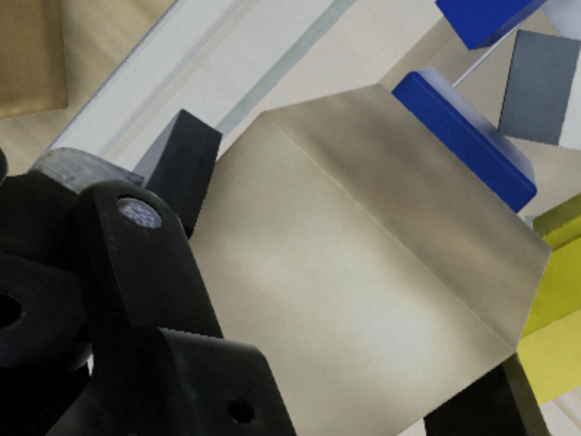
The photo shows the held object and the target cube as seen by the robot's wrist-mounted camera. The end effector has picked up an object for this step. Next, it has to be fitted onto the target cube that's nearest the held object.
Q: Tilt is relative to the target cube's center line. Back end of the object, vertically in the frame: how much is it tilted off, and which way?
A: 4°, down
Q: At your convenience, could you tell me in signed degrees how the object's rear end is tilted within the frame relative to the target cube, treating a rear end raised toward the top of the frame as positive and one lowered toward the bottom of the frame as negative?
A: -4°
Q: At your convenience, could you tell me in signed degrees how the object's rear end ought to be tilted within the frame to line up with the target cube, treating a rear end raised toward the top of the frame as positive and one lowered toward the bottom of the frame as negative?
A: +4°
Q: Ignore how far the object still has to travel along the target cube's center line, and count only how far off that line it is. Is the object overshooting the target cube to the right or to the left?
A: left
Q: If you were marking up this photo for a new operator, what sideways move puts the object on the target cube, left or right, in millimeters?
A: Right, 2.0 mm
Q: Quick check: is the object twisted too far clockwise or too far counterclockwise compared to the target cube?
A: clockwise
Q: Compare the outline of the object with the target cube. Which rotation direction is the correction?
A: Counterclockwise
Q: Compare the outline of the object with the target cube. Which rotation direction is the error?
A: Clockwise
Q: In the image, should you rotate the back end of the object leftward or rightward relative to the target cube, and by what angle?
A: Rightward, 9°
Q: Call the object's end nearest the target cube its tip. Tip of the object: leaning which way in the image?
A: Right
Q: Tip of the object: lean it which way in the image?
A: Left
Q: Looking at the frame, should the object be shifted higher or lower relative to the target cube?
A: Higher
